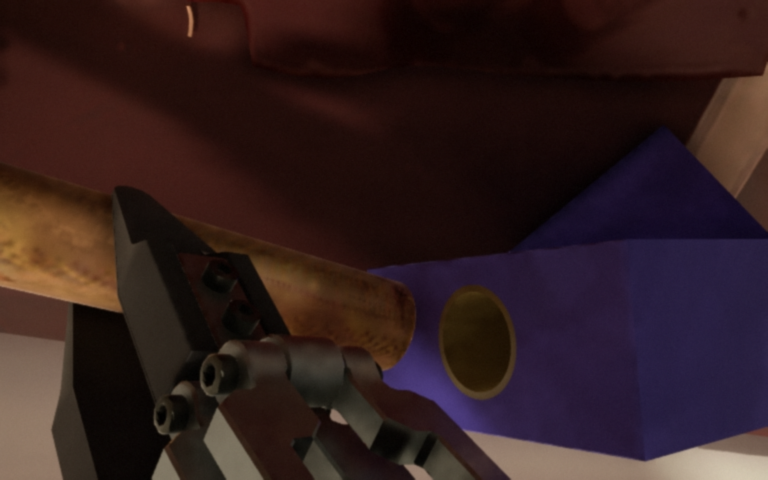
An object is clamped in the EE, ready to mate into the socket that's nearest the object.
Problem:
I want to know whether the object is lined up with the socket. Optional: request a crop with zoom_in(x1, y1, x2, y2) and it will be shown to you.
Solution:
zoom_in(240, 120, 600, 480)
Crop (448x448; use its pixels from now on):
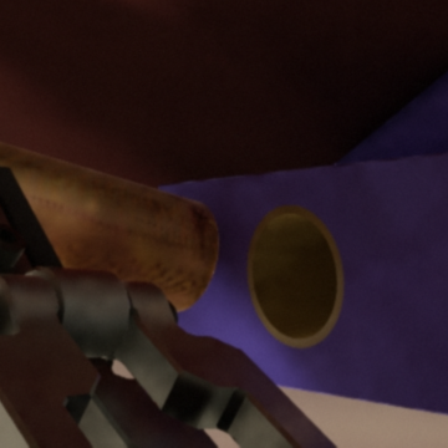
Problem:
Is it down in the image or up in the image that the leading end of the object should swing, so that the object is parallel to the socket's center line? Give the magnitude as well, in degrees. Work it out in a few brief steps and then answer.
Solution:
Leading end at (187, 256)
30 mm back along its center line: (61, 223)
If it were straight, that would be at (59, 267)
The difference has a component of 43.8 px up in the image
At about 5.25 px/mm, that's 43.8 / 5.25 = 8.3 mm
Its rear end leans asin(8.3 / 30) = 16° that way, so its leading end points down in the image
Answer: up, 16°
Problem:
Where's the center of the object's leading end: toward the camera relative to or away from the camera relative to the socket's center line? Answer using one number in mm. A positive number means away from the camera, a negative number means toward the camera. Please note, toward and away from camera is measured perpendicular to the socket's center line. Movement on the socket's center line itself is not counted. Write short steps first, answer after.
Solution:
Leading end at (187, 256), socket at (292, 276)
Gap along the axis ≈ 12.7 mm
Pushed straight in, it lands at (235, 252)
Its miss has a component of 54.4 px away from the camera
Scale that way ≈ 3.1 px/mm
Offset = 54.4 / 3.1 = 17.5 mm
Answer: 17.5
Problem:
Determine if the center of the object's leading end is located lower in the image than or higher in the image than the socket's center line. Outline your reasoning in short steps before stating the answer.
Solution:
Leading end at (187, 256), socket at (292, 276)
Gap along the axis ≈ 12.7 mm
Pushed straight in, it lands at (235, 252)
Its miss has a component of 28.6 px up in the image
Scale that way ≈ 4.83 px/mm
Offset = 28.6 / 4.83 = 5.9 mm
Answer: higher
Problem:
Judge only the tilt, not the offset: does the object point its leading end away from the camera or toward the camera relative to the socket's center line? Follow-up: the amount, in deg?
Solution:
0°
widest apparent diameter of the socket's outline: 126 px
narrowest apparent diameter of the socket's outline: 83 px
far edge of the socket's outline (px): (252, 279)
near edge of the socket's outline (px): (336, 272)
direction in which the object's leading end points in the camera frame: [0.81, 0.27, 0.51]
